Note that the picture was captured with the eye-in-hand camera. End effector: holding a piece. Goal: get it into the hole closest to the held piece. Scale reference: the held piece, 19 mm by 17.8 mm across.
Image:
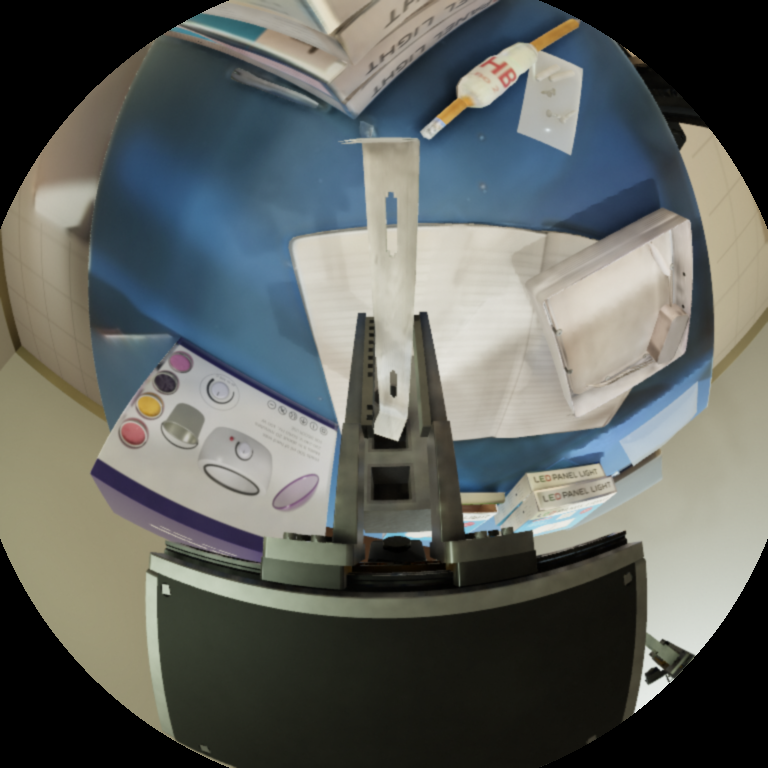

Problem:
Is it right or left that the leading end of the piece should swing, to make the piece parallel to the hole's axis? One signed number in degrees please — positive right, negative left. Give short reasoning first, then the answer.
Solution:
Leading end at [389, 425]
50 mm back along its center line: [387, 375]
If it were straight, that would be at [387, 366]
The difference has a component of 0.1 px left
At about 1.94 px/mm, that's 0.1 / 1.94 = 0.1 mm
Its rear end leans asin(0.1 / 50) = 0° that way
Final answer: 0
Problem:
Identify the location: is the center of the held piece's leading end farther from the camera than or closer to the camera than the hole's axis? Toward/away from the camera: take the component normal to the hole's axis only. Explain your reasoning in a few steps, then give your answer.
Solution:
Leading end at [389, 425], hole at [389, 434]
Gap along the axis ≈ 6.6 mm
Pushed straight in, it lands at [389, 431]
Its miss has a component of 3.3 px farther from the camera
Scale that way ≈ 1.21 px/mm
Offset = 3.3 / 1.21 = 2.7 mm
Final answer: farther
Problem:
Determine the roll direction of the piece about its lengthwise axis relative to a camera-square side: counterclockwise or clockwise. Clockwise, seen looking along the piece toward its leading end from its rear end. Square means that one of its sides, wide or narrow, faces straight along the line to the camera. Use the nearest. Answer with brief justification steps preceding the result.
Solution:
Across its leading end, its midline runs from [375, 421] to [402, 429]
Square to the camera, that would run from [374, 425] to [403, 424]
So it's rolled about 22° clockwise
Final answer: clockwise
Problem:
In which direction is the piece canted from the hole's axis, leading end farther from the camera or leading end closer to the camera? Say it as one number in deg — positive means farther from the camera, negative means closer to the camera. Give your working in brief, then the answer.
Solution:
Leading end at [389, 425]
50 mm back along its center line: [387, 375]
If it were straight, that would be at [387, 366]
The difference has a component of 8.4 px closer to the camera
At about 1.28 px/mm, that's 8.4 / 1.28 = 6.6 mm
Its rear end leans asin(6.6 / 50) = 8° that way, so its leading end points farther from the camera
Final answer: 8
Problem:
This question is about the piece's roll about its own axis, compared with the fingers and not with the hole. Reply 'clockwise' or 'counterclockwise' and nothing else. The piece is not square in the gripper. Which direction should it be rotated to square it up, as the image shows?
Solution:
counterclockwise
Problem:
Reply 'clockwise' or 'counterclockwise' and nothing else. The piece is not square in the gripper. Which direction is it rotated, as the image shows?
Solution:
clockwise
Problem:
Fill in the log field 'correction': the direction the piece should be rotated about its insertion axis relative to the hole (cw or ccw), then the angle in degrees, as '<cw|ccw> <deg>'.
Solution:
ccw 22
